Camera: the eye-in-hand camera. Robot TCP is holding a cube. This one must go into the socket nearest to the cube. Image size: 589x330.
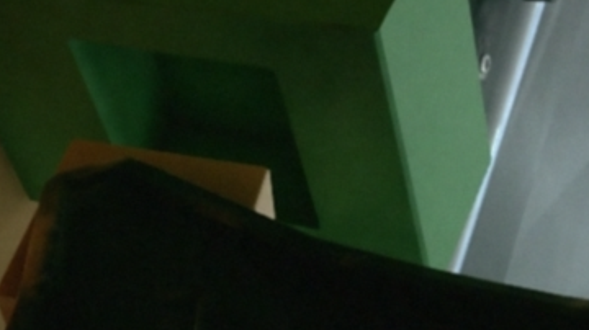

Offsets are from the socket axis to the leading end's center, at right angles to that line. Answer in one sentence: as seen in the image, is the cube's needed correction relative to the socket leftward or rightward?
Its needed correction is leftward.

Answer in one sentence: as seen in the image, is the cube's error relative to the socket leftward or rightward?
Its error is rightward.

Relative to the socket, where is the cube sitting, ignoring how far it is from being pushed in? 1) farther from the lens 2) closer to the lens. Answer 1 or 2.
1

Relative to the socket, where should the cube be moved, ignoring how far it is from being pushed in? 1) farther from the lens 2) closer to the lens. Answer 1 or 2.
2

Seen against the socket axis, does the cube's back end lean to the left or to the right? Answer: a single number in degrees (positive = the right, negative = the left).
7

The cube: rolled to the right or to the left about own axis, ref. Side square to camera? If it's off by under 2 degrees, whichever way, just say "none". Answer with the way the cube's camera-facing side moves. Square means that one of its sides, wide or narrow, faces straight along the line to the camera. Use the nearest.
left

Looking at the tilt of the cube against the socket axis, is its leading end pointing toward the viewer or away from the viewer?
away

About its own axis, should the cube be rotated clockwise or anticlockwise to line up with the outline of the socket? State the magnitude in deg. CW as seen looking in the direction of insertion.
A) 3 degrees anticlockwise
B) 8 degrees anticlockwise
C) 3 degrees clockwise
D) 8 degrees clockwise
B

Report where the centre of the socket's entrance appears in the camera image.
(194, 135)

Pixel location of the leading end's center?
(181, 216)

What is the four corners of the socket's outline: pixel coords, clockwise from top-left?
(66, 38), (274, 68), (321, 230), (131, 189)

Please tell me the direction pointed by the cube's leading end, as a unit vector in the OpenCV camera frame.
[0.32, -0.67, 0.67]

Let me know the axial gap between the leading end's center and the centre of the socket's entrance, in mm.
12.5 mm

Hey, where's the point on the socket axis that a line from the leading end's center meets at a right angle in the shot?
(158, 193)

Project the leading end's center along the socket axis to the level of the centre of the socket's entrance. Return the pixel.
(215, 158)

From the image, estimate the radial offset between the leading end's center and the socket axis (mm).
5.4 mm
